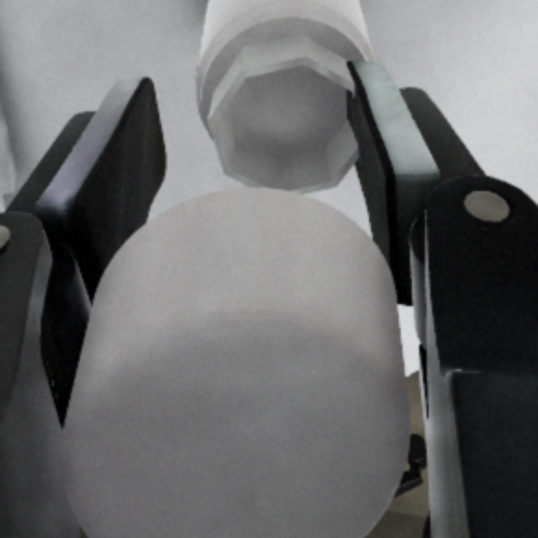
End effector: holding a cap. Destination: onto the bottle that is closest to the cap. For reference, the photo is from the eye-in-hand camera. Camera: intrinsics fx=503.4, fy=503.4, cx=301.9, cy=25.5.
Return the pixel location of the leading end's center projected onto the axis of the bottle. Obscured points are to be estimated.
[304, 304]
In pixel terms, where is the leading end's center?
[246, 328]
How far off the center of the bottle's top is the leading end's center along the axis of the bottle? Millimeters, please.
34.3 mm
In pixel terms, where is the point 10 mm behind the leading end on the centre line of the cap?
[242, 422]
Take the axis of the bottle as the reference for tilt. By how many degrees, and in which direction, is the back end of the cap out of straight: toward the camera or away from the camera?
5°, toward the camera
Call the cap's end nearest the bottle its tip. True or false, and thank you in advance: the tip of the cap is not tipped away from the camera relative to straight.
False
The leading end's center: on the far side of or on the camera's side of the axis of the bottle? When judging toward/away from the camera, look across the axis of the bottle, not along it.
far side
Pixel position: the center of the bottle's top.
[290, 131]
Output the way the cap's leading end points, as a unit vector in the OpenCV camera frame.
[-0.07, -0.25, 0.97]
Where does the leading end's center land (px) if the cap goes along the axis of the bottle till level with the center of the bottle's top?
[254, 148]
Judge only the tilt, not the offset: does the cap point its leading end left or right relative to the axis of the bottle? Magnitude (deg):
0°
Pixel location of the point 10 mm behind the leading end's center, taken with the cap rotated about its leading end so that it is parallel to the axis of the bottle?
[242, 429]
